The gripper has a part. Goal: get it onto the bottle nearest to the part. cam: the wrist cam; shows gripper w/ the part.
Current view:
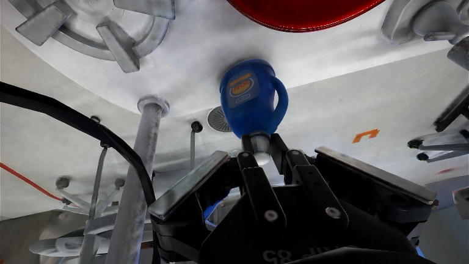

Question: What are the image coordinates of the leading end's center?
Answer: (257, 140)
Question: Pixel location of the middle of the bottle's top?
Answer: (257, 136)
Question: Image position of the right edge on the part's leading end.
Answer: (271, 138)
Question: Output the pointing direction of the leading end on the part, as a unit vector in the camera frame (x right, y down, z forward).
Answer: [0.01, -0.67, 0.75]
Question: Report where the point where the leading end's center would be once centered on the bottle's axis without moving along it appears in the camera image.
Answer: (257, 140)
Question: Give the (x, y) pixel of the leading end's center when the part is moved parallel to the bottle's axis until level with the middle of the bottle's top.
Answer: (256, 136)
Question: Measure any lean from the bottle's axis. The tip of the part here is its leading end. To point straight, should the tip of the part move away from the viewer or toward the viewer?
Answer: toward
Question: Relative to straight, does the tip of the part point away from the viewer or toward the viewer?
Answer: away
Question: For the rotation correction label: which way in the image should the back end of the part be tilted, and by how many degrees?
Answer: Right, 4°
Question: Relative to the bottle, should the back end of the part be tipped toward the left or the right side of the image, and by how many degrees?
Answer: Toward the right side, 4 degrees
